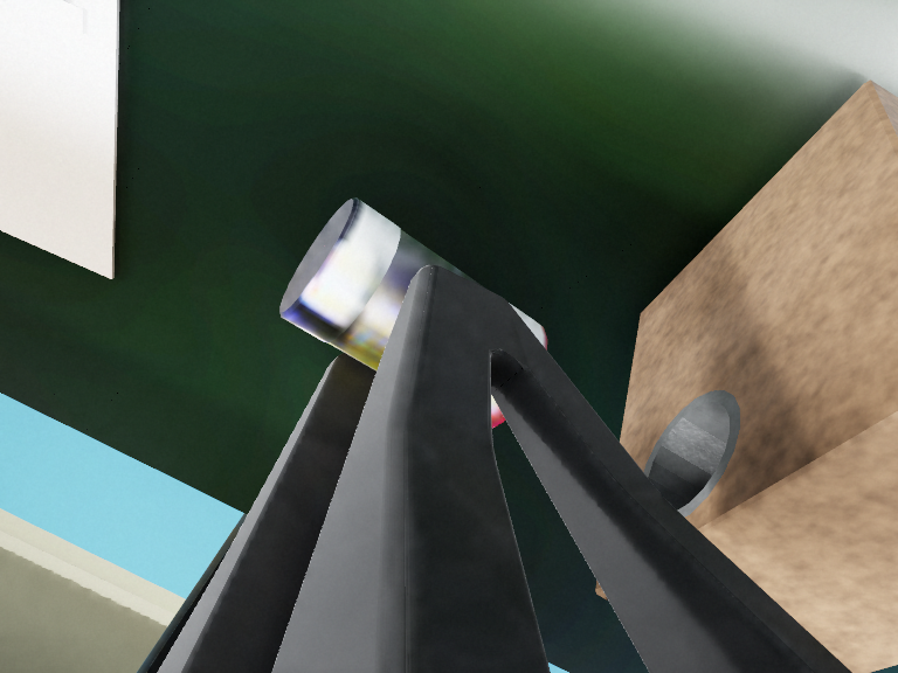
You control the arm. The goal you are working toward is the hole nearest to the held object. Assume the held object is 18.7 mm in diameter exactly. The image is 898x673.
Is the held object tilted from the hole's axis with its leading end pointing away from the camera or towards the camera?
away

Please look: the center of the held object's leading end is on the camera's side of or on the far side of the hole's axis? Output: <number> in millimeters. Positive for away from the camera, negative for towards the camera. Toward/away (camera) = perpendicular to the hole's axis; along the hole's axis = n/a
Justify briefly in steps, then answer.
Leading end at (506, 376), hole at (685, 456)
Gap along the axis ≈ 30.8 mm
Pushed straight in, it lands at (675, 475)
Its miss has a component of 0.9 px towards the camera
Scale that way ≈ 3.03 px/mm
Offset = 0.9 / 3.03 = 0.3 mm
Answer: -0.3
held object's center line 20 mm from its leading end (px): (400, 308)
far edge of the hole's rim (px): (661, 443)
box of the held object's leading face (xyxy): [467, 323, 549, 431]
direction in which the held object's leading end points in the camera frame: [0.78, 0.50, 0.37]
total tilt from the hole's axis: 18°
